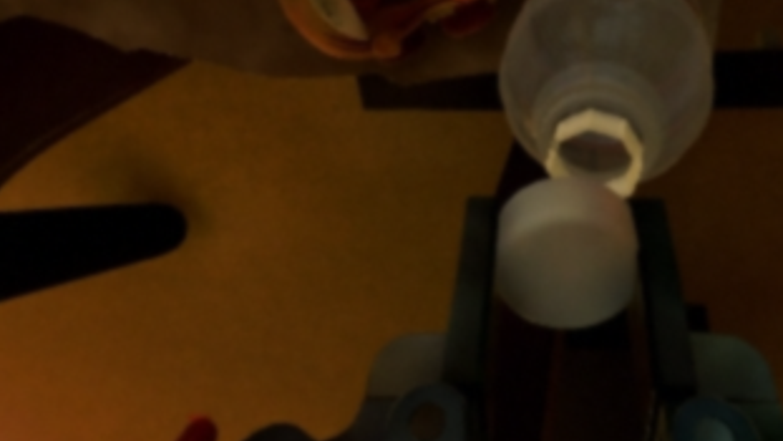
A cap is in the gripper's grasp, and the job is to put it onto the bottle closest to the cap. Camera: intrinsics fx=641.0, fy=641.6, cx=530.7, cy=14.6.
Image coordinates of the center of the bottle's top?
(593, 167)
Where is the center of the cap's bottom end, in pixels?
(566, 235)
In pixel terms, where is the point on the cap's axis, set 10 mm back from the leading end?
(567, 273)
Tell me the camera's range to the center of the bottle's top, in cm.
15.5 cm
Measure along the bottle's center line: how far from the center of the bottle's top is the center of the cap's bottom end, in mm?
26.3 mm
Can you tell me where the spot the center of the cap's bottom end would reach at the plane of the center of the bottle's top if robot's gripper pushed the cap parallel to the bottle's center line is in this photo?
(578, 161)
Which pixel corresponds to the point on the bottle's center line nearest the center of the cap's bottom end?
(583, 242)
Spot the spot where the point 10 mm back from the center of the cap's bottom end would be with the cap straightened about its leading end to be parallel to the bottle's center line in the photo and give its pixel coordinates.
(559, 272)
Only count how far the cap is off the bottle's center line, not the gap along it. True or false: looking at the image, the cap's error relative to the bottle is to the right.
False
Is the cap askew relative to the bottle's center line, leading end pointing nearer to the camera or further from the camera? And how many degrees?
0°
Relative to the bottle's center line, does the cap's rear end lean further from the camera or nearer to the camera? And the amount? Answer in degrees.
0°
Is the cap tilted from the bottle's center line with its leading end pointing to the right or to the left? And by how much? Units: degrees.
left, 8°
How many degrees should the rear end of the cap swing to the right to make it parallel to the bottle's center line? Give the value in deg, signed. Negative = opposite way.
-8
